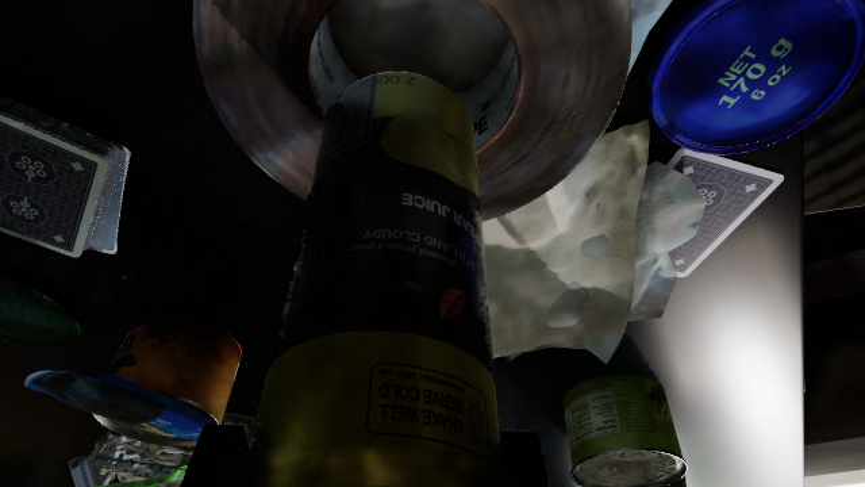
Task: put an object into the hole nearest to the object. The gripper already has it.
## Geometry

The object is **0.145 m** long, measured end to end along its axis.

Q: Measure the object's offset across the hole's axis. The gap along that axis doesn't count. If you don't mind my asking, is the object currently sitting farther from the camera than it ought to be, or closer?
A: farther
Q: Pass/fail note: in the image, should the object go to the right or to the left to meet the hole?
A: To the right
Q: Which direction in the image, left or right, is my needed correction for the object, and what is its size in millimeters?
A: Right, 2.9 mm
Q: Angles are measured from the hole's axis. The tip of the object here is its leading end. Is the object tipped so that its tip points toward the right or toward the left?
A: Its tip points toward the left.
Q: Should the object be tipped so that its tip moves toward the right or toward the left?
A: Its tip should move toward the right.
